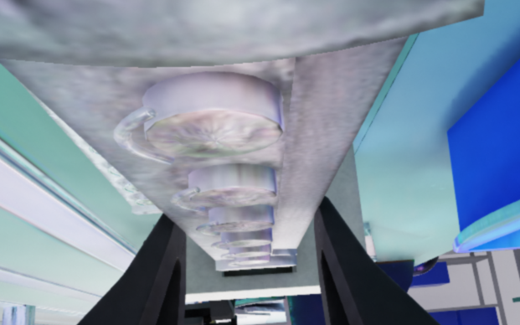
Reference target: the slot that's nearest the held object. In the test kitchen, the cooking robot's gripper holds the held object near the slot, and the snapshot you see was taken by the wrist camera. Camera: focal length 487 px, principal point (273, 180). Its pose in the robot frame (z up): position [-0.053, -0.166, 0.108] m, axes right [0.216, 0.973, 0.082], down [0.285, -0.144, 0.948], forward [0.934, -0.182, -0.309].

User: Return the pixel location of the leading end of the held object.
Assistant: (256, 254)

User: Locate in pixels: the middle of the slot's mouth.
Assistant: (258, 261)

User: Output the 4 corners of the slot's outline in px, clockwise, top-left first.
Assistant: (221, 249), (294, 245), (296, 272), (222, 277)

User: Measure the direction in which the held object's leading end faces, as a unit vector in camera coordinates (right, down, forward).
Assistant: [-0.01, 0.25, 0.97]

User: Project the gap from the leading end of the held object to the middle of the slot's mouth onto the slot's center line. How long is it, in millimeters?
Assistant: Unclear when looking along the axis: probably 12 to 39 mm. A side view would settle it.

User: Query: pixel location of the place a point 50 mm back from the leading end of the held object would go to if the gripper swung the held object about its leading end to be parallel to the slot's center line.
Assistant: (257, 233)

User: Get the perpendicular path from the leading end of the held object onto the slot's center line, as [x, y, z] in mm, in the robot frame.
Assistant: [0.4, 1.6, 0.3]

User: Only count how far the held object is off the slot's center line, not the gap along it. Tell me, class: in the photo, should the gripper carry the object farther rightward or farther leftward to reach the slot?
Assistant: It should carry it farther rightward.

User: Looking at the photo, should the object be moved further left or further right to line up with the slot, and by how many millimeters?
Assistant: Further right, 1.7 mm

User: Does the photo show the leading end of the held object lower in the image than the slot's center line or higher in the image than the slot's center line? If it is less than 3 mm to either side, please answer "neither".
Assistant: neither

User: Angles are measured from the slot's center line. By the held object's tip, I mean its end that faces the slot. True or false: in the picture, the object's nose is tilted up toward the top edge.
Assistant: True

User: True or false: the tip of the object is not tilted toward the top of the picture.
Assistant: False

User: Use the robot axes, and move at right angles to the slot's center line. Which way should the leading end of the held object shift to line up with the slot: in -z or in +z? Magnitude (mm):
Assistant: +z, 0.3 mm

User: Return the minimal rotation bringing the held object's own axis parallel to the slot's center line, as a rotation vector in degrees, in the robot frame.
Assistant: [-1, -3, -2]

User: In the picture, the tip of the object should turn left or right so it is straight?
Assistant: left
